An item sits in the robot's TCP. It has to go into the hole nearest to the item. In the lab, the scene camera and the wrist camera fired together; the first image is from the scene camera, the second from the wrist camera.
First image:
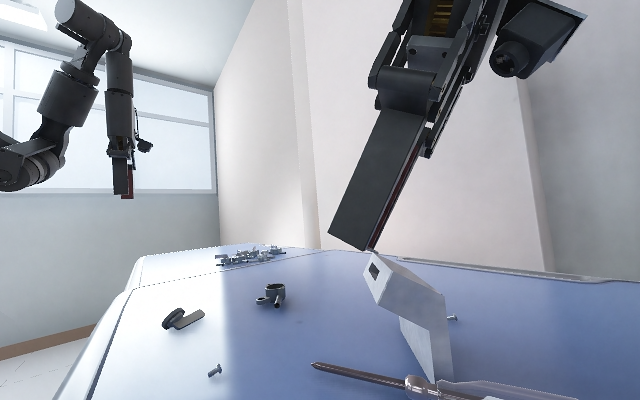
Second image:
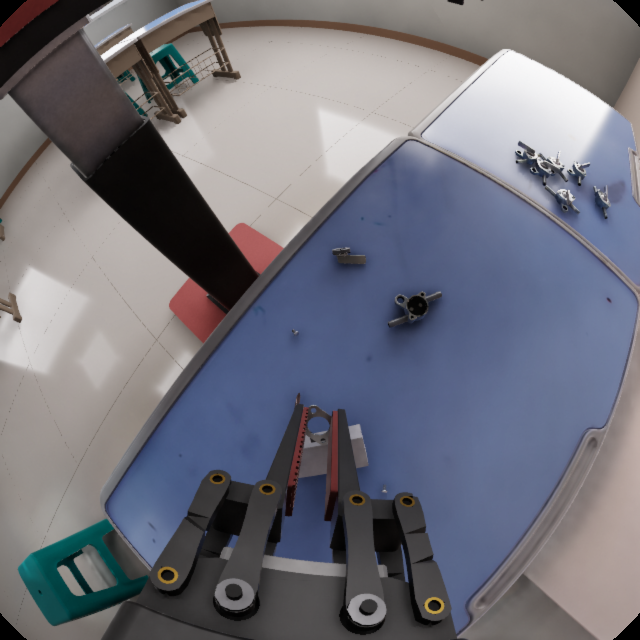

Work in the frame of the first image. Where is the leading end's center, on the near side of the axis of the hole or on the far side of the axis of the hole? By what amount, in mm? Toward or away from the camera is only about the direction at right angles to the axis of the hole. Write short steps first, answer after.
The first image: leading end at (378, 253), hole at (373, 270)
The second image: leading end at (324, 444), hole at (327, 437)
Let g be the gap along the axis, d the offset away from the first image's camera, and s the offset downward in the first image
s ≈ -10.5 mm
In the first image it looks 1.1 mm out along the axis: 0.97 g + 0.24 d + 0.01 s = 1.1
In the second image it looks -3.3 mm across the axis (right is positive): 1.0 d + 0.04 s = -3.3
Solving: g = 2.0 mm, d = -2.9 mm
Final answer: 2.9 mm to the near side
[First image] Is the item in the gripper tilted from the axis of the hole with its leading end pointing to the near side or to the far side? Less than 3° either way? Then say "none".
none
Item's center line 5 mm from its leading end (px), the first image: (370, 249)
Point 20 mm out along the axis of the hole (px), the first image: (342, 255)
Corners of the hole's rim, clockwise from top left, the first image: (372, 261), (379, 271), (375, 281), (368, 270)
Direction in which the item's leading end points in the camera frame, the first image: [0.91, 0.41, -0.06]
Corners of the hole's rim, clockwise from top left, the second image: (309, 438), (346, 431), (347, 436), (309, 443)
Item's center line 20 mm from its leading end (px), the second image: (316, 419)
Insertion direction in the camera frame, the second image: [0.23, 0.95, 0.19]
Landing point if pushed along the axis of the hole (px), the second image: (325, 446)
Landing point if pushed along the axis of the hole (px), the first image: (381, 254)
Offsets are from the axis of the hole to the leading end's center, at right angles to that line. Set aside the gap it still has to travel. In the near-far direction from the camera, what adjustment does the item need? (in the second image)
Move it farther from the camera.
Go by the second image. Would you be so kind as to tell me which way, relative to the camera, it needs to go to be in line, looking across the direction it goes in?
Away from the camera
